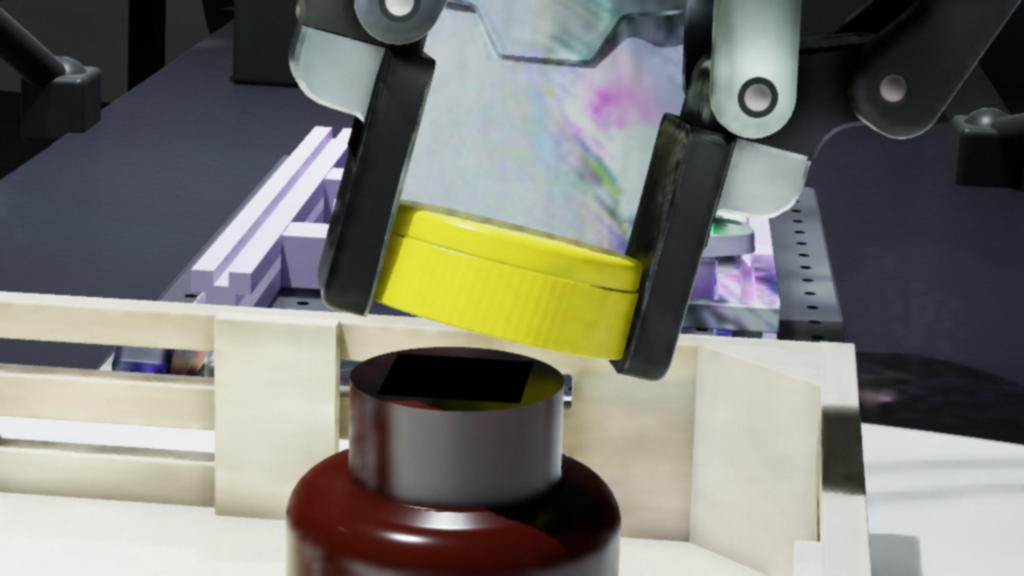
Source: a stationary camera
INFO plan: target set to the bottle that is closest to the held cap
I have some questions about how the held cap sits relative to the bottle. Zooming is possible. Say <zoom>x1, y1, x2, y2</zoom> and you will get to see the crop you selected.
<zoom>240, 10, 780, 550</zoom>
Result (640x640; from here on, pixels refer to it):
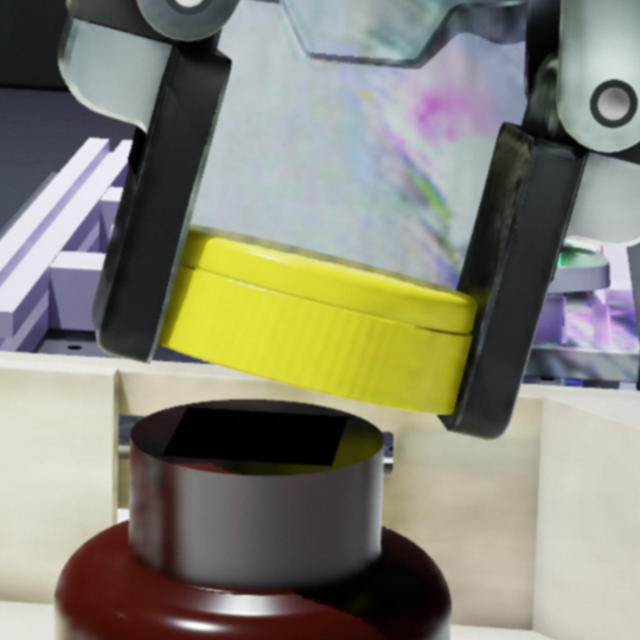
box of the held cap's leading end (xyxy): [142, 331, 453, 415]
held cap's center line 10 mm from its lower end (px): (318, 295)
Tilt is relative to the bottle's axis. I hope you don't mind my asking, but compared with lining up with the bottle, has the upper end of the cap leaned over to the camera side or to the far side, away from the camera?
Far side
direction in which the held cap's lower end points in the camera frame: [-0.25, 0.97, 0.07]
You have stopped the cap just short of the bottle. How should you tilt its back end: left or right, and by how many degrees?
Left, 12.6°
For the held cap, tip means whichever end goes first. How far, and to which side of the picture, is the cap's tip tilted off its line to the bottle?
12.6° to the left
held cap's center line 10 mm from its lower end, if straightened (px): (300, 295)
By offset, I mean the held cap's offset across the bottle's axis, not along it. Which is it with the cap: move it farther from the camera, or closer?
Move it farther from the camera, 1.9 mm.
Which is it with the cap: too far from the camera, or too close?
Too close to the camera, 1.9 mm.
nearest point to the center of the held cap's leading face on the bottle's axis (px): (259, 367)
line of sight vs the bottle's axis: 72.5°
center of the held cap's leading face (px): (298, 372)
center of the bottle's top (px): (257, 435)
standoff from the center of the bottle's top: 9.0 mm
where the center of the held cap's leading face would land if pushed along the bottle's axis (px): (296, 441)
